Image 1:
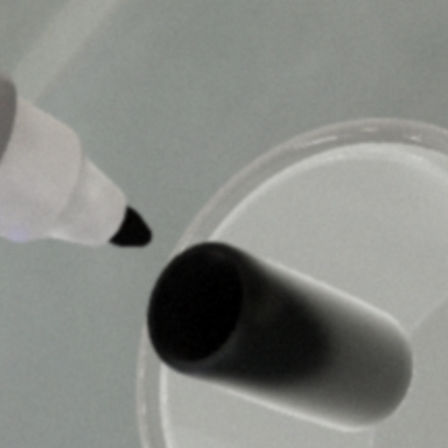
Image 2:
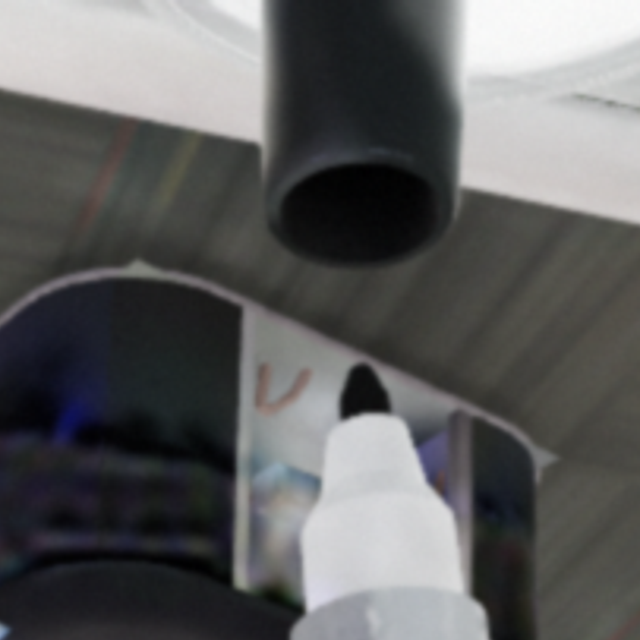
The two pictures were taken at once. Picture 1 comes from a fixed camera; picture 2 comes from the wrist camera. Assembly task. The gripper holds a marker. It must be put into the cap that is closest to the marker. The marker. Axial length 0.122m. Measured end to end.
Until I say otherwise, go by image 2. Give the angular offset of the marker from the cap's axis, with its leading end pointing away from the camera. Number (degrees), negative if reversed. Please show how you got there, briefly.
If it were straight, the marker would be seen about 57° from end-on
It's seen about 59° from end-on
Its tail end leans 59 - 57 = 2° farther from the camera, so its leading end points closer to the camera
Final answer: -2

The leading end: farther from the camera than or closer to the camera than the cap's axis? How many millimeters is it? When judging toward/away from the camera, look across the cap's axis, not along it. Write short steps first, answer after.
Image 2: leading end at (360, 365), cap at (360, 214)
Image 1: leading end at (148, 239), cap at (196, 305)
Let g be the gap along the axis, d the offset away from image 2's camera, and s the offset to the right in image 2
s ≈ 0.2 mm
In image 2 it looks 12.1 mm out along the axis: 0.8 g + 0.6 d = 12.1
In image 1 it looks -4.7 mm across the axis (down is positive): -0.99 d - 0.15 s = -4.7
Solving: g = 11.6 mm, d = 4.7 mm
Final answer: 4.7 mm farther

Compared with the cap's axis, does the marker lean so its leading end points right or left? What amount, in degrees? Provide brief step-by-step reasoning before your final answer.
Leading end at (360, 365)
20 mm back along its center line: (382, 582)
If it were straight, that would be at (357, 580)
The difference has a component of 25.6 px right
At about 12.54 px/mm, that's 25.6 / 12.54 = 2.0 mm
Its tail end leans asin(2.0 / 20) = 6° that way, so its leading end points left
Final answer: 6° left

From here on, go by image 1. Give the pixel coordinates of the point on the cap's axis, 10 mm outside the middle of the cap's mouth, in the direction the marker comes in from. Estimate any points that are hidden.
(139, 282)

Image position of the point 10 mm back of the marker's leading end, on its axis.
(78, 203)

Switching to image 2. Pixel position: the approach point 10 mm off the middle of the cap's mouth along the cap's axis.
(358, 316)

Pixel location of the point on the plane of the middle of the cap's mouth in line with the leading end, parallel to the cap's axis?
(362, 248)

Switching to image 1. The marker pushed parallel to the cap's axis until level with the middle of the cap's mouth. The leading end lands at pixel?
(214, 269)
